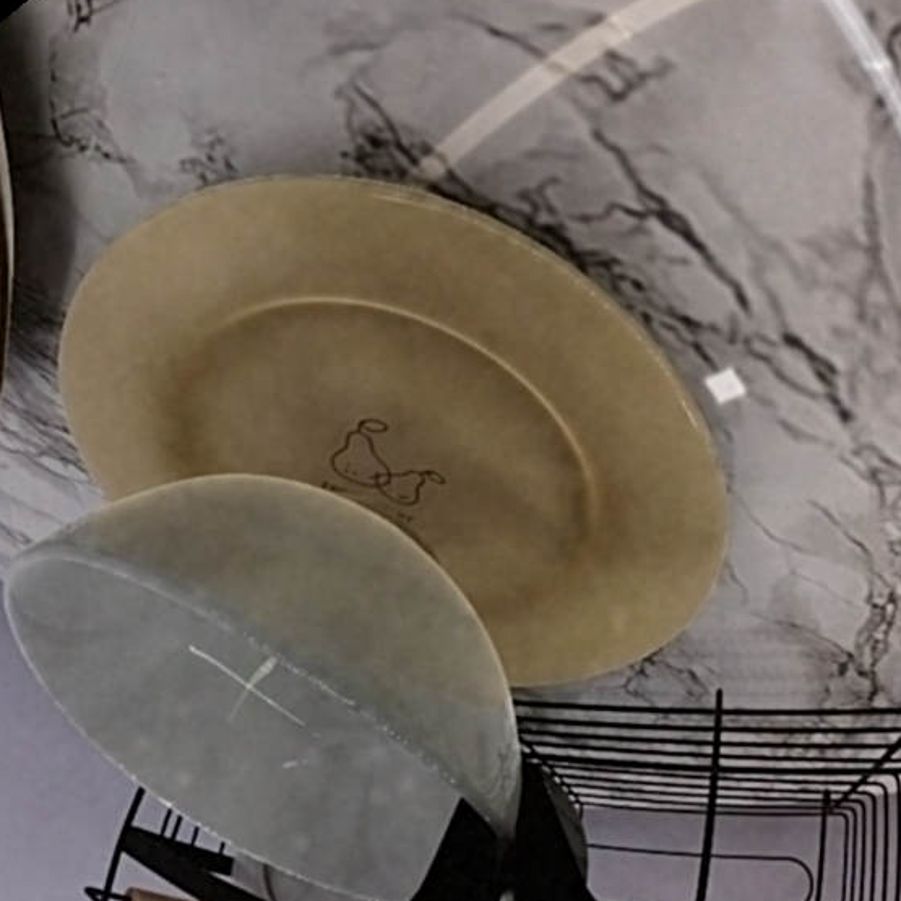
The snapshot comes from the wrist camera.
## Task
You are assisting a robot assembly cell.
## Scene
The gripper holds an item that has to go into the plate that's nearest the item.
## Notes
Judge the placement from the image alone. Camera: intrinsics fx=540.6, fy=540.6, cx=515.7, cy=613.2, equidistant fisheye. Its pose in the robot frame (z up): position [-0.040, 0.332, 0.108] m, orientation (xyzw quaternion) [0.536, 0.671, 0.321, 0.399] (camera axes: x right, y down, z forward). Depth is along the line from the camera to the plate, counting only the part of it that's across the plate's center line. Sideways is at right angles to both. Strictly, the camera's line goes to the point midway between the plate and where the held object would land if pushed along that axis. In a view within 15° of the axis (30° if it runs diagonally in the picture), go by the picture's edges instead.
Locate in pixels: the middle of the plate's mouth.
(348, 540)
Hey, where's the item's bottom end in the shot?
(356, 576)
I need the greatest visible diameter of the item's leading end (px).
199 px
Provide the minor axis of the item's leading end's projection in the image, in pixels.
133 px
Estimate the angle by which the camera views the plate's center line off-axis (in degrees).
60 degrees
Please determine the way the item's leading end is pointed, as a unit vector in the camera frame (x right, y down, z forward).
[0.22, -0.68, 0.70]
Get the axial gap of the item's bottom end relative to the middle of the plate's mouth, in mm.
12 mm
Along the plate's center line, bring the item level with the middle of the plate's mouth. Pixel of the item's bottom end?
(372, 538)
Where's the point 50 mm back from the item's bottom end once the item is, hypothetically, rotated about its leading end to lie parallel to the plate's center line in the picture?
(291, 759)
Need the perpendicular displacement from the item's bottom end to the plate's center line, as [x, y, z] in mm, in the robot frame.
[3.5, -7.8, 0.0]
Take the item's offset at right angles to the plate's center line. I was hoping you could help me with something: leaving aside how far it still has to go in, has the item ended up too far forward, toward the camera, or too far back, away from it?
forward
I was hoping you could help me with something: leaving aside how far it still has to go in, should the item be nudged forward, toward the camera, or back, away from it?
back
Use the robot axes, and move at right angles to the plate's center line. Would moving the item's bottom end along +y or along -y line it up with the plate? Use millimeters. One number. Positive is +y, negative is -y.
-8
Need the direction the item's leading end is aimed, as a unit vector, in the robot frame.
[0.28, 0.07, -0.96]
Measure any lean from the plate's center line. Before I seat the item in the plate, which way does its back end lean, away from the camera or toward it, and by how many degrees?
Toward the camera, by 14 degrees.
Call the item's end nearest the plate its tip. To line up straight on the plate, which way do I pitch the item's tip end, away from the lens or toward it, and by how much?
Toward the lens, 14°
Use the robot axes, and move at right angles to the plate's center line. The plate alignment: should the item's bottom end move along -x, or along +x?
+x
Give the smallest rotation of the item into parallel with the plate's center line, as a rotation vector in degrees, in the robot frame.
[-4, 16, 0]
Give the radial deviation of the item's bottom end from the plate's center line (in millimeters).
9 mm
